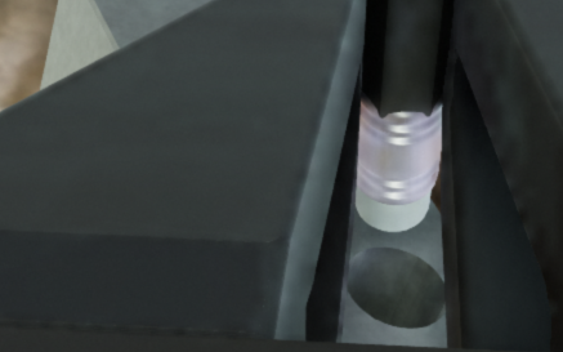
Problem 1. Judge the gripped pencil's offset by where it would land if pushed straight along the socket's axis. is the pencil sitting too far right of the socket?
no
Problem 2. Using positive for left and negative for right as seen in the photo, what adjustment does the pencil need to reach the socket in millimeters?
-4 mm
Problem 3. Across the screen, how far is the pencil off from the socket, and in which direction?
4 mm to the left
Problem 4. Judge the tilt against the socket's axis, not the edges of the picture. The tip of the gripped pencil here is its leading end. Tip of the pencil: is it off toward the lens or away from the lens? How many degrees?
Away from the lens, 15°
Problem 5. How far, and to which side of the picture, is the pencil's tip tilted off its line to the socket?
10° to the right
